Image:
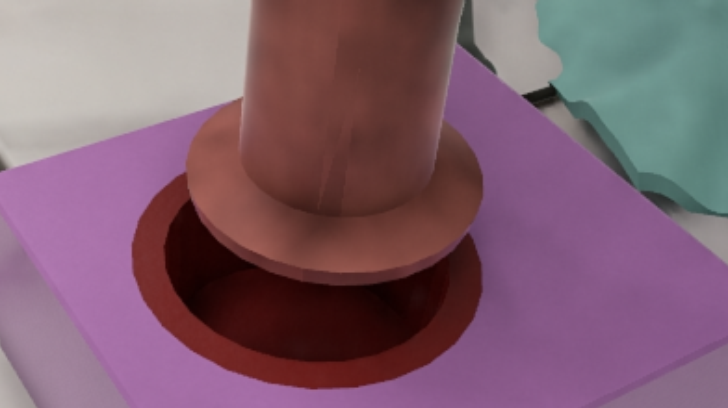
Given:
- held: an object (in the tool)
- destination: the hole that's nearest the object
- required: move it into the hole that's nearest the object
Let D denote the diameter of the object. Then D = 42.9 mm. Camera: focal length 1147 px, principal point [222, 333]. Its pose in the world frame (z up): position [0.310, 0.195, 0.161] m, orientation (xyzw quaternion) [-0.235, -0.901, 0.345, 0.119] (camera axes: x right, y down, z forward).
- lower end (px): [332, 184]
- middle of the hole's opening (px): [307, 254]
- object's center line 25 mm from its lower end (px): [350, 37]
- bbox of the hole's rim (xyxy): [164, 164, 449, 361]
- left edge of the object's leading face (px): [189, 167]
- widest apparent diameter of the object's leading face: 291 px
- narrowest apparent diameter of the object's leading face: 186 px
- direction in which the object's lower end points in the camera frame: [-0.03, 0.67, 0.74]
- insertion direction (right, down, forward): [-0.05, 0.68, 0.73]
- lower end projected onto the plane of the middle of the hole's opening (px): [322, 245]
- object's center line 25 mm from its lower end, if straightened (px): [355, 37]

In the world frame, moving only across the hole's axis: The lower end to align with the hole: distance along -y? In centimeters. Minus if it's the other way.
-0.1

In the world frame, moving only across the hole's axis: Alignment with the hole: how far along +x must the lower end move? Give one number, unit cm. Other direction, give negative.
0.3

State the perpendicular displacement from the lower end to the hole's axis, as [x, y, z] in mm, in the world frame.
[3.3, 0.6, 0.0]

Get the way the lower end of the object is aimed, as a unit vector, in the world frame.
[-0.02, 0.01, -1.00]

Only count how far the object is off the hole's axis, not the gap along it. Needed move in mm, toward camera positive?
3 mm

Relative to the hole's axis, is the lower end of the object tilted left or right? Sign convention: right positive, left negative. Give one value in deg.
1.4

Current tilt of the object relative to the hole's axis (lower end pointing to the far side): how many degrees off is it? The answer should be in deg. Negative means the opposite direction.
0.5
